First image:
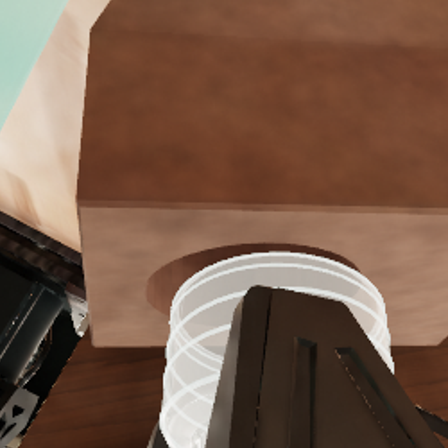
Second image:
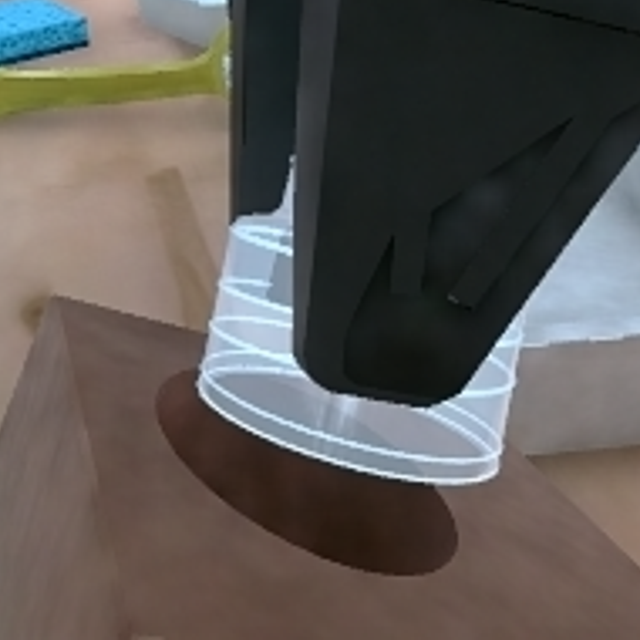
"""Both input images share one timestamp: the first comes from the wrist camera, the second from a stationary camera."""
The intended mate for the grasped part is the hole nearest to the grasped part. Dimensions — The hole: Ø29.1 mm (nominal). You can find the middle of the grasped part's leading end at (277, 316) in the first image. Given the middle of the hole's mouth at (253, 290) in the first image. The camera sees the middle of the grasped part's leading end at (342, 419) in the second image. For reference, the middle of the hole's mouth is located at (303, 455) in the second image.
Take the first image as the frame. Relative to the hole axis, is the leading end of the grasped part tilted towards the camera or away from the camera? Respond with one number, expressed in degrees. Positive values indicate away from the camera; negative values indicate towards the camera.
13
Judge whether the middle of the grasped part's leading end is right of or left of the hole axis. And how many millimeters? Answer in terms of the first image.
right, 3.0 mm
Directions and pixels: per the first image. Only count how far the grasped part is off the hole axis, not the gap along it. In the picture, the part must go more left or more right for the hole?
More left
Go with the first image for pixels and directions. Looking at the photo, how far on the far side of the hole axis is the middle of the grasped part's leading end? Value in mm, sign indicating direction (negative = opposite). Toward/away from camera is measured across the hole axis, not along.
-0.2
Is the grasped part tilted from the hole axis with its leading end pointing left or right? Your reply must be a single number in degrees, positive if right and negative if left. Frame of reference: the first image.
3
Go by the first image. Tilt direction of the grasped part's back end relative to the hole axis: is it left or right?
left
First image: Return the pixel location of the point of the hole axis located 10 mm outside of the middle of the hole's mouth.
(258, 364)
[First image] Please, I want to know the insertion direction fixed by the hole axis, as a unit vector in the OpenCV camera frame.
[-0.05, -0.84, 0.54]
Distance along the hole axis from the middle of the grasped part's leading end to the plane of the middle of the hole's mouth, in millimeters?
3.9 mm
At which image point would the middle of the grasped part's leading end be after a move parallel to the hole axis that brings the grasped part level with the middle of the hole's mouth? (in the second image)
(326, 456)
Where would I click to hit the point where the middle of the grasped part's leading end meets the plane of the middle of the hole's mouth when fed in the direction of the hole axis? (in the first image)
(275, 288)
